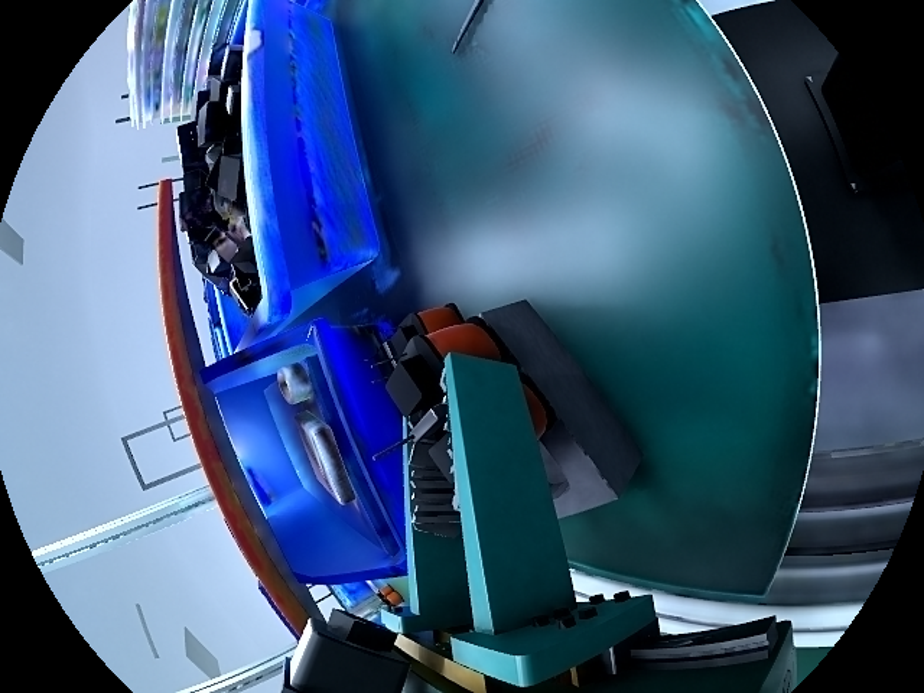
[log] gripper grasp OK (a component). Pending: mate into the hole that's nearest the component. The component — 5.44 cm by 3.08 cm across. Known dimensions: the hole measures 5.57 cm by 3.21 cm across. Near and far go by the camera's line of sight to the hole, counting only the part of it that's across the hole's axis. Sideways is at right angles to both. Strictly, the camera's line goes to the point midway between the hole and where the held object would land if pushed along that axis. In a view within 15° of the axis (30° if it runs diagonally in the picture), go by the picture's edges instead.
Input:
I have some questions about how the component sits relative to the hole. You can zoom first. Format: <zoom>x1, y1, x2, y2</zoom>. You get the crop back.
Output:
<zoom>310, 150, 780, 620</zoom>
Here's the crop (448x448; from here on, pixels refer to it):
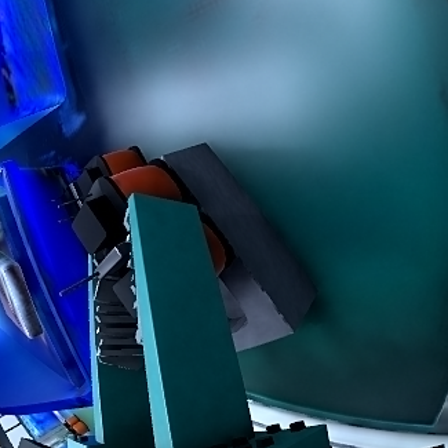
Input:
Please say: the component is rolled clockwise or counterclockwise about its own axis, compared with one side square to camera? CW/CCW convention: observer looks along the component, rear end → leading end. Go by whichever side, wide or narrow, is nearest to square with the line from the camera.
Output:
Counterclockwise
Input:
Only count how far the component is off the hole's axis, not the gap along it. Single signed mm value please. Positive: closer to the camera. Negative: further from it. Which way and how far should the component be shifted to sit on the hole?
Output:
-20
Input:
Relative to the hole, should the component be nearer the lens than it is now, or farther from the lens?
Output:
Farther
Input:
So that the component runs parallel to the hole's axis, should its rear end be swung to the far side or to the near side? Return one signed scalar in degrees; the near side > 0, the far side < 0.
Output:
0
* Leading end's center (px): (178, 223)
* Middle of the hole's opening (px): (196, 288)
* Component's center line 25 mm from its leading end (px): (136, 247)
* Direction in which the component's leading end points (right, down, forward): [0.69, -0.28, 0.67]
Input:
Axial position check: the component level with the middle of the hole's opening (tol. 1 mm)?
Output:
No
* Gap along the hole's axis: 5 mm
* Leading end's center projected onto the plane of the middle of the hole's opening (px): (185, 218)
